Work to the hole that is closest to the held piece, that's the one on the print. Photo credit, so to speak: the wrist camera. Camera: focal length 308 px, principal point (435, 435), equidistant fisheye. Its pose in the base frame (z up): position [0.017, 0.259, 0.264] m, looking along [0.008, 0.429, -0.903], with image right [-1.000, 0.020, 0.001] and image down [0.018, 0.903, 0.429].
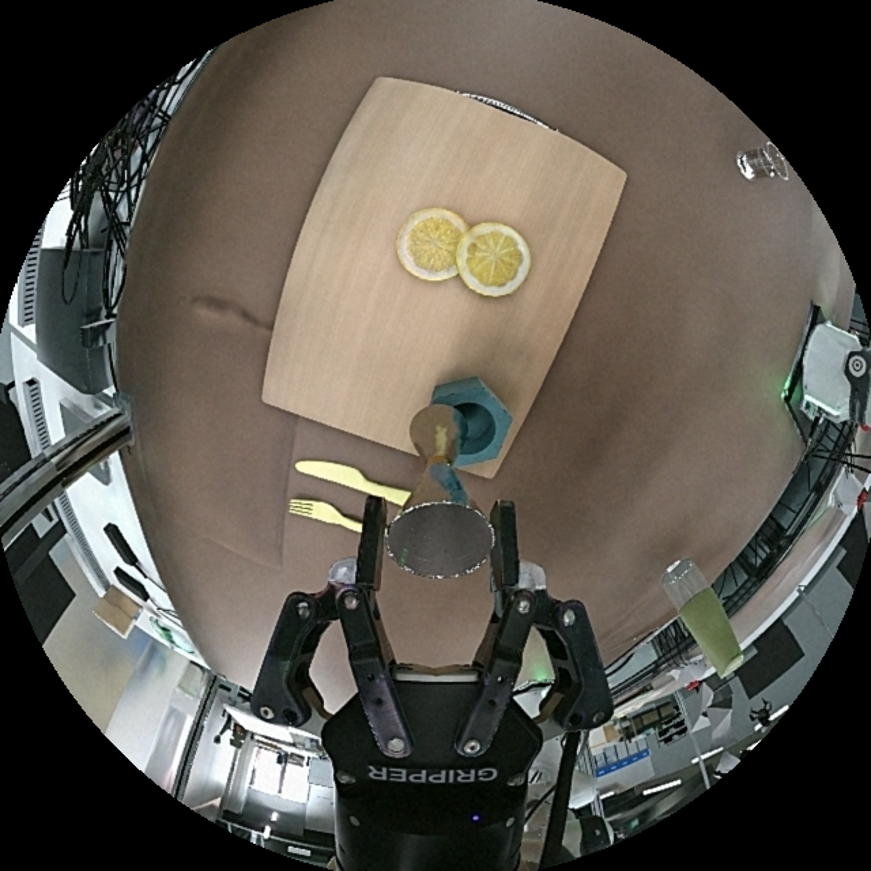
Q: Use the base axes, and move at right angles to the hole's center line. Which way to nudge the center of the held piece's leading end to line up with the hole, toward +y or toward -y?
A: +y

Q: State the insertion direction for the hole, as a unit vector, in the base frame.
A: [0.00, 0.00, -1.00]

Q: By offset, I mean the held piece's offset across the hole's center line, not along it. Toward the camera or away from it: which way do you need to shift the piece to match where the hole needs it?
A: Away

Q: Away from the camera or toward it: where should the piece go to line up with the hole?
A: Away from it

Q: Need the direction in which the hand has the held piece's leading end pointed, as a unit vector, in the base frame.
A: [0.00, 0.00, -1.00]

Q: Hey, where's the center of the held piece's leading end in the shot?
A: (438, 431)

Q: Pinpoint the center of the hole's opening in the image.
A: (467, 429)

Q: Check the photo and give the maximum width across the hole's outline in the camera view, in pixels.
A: 57

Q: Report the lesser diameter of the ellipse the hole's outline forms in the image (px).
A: 52

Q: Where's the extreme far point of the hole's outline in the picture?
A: (470, 454)

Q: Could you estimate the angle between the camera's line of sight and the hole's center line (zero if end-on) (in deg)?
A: 25

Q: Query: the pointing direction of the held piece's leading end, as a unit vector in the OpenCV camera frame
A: [0.00, -0.43, 0.90]

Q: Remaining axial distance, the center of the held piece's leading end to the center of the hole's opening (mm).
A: Hard to tell at this size: about 0 to 15 mm. A closer look would settle it.

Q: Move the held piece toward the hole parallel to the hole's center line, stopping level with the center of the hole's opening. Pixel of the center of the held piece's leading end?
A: (438, 427)
